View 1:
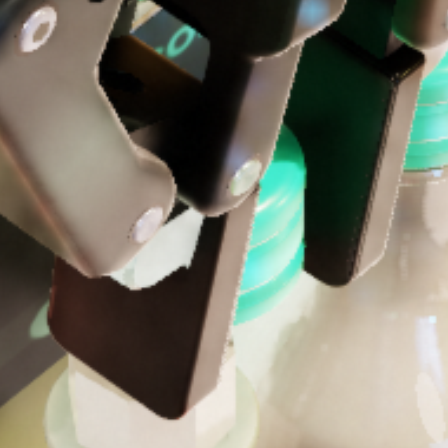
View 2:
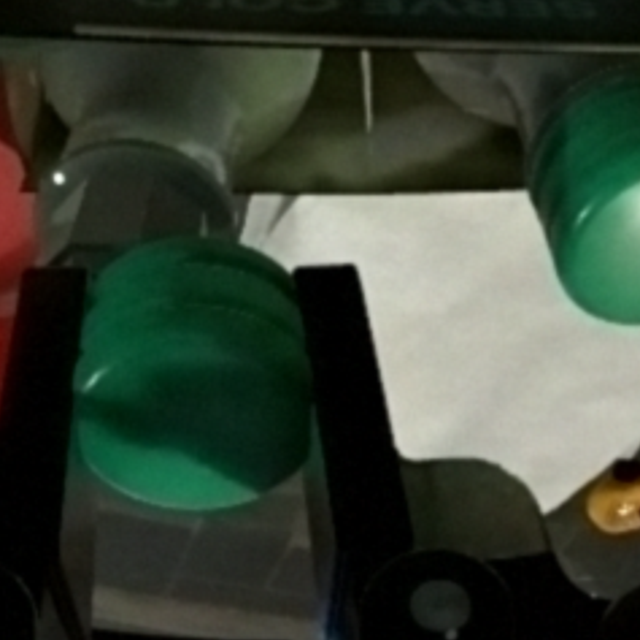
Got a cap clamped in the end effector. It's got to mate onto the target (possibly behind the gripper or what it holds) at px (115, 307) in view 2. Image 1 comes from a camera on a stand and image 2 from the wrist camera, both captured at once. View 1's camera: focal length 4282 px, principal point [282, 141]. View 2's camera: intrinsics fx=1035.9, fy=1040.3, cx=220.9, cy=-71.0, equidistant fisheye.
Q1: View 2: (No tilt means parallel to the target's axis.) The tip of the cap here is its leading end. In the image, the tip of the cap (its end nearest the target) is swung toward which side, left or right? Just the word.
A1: left
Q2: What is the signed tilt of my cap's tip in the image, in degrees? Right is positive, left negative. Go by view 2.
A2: -4°
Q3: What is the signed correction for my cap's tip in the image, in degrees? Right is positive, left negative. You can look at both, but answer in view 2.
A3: 4°
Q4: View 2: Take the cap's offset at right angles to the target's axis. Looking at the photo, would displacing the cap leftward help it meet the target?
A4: Yes
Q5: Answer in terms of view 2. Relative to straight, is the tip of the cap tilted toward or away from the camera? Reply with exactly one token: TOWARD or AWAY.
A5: AWAY
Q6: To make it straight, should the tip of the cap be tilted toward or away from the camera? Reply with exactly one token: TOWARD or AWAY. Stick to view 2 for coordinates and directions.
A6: TOWARD
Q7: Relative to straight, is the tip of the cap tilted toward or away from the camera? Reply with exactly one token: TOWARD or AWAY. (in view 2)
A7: AWAY
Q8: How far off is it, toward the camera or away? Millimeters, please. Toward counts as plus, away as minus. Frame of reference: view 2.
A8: +3.1 mm
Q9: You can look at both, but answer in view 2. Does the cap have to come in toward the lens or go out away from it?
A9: out
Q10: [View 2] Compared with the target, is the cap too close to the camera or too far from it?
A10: Too close
